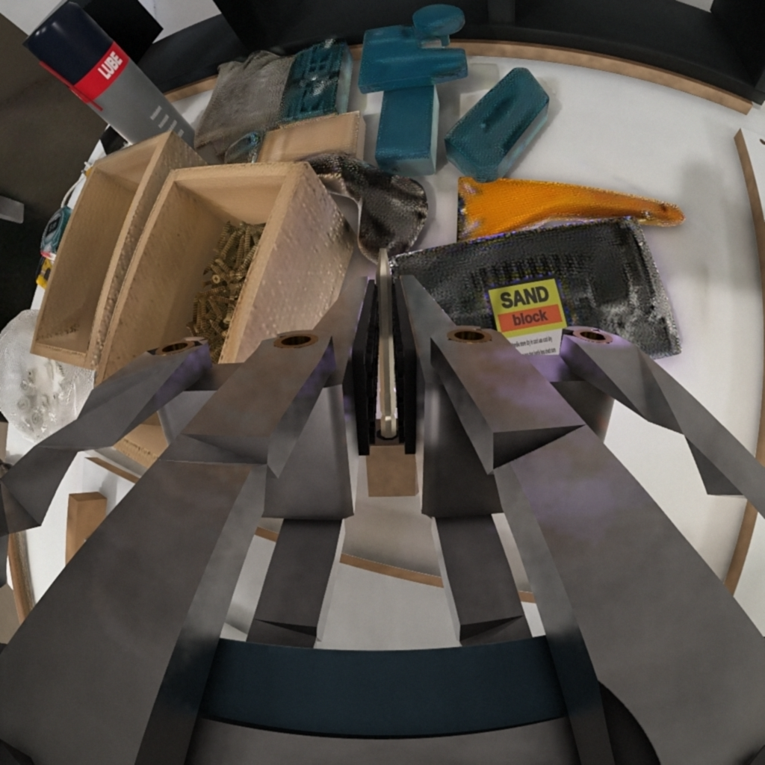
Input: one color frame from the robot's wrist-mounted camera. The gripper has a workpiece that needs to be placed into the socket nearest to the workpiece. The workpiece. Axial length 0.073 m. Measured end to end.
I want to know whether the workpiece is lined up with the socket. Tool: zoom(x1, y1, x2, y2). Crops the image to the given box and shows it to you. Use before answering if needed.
zoom(350, 350, 470, 470)
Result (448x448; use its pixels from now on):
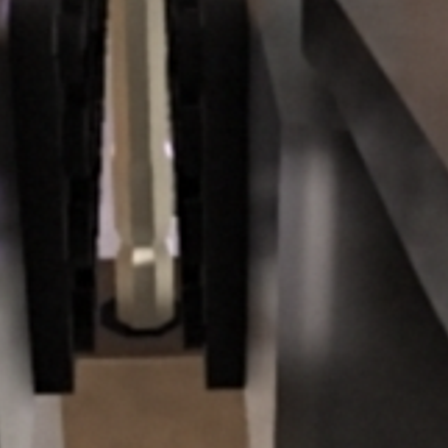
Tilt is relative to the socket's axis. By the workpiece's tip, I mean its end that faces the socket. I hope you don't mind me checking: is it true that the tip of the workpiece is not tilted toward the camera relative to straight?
Yes
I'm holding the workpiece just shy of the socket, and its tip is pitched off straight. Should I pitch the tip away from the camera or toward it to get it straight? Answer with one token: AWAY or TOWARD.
TOWARD
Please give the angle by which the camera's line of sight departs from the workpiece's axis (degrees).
52
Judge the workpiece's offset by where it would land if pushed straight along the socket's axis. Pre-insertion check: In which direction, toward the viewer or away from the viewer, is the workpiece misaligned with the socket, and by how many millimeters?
Toward the viewer, 2.6 mm
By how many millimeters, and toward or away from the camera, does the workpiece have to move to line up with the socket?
2.6 mm away from the camera.
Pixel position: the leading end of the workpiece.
(145, 310)
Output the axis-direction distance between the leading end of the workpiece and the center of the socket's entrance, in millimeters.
2.1
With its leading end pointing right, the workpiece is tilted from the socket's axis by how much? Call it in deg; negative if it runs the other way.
0
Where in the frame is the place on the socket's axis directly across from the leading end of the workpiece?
(141, 297)
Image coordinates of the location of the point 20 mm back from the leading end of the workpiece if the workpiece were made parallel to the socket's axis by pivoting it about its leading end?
(141, 145)
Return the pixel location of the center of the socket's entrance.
(141, 313)
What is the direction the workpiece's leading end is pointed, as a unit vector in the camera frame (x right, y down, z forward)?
[0.03, 0.86, 0.52]
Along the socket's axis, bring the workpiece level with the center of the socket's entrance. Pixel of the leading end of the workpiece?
(146, 326)
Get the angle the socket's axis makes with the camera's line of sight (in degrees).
56
